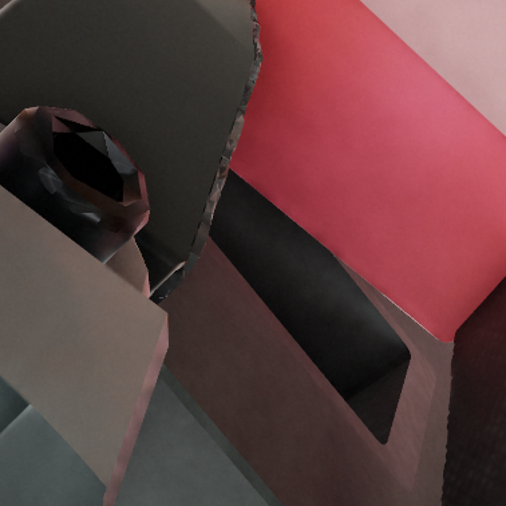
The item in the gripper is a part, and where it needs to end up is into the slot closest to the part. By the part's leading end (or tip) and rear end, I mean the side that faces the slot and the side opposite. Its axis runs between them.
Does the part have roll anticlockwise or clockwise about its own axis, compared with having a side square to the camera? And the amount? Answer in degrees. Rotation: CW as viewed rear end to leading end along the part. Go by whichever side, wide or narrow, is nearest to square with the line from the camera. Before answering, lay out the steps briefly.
Across its leading end, its midline runs from x=146, y=87 to x=431, y=321
Square to the camera, that would run from x=154, y=83 to x=438, y=337
So it's rolled about 16° anticlockwise
Answer: 16 deg anticlockwise
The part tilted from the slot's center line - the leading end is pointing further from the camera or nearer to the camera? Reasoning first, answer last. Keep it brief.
If it were straight, the part would be seen about 68° from end-on
It's seen about 82° from end-on
Its rear end leans 82 - 68 = 14° further from the camera, so its leading end points nearer to the camera
Answer: nearer
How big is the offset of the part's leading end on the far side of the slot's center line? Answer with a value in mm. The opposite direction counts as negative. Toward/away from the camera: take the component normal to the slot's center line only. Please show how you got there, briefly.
Leading end at x=297, y=211, slot at x=269, y=236
Gap along the axis ≈ 4.3 mm
Pushed straight in, it lands at x=266, y=234
Its miss has a component of 0.8 px nearer to the camera
Scale that way ≈ 3.97 px/mm
Offset = 0.8 / 3.97 = 0.2 mm
Answer: -0.2
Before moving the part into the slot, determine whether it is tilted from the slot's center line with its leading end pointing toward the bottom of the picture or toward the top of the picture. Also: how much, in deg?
11 deg down
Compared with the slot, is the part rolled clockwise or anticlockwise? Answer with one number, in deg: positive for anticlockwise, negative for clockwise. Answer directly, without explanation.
13
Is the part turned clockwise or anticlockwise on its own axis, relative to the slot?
anticlockwise
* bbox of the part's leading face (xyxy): [143, 75, 449, 351]
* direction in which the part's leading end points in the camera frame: [-0.67, 0.74, 0.02]
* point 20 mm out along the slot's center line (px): x=416, y=127
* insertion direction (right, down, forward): [-0.77, 0.58, 0.26]
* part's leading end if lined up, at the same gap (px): x=300, y=214
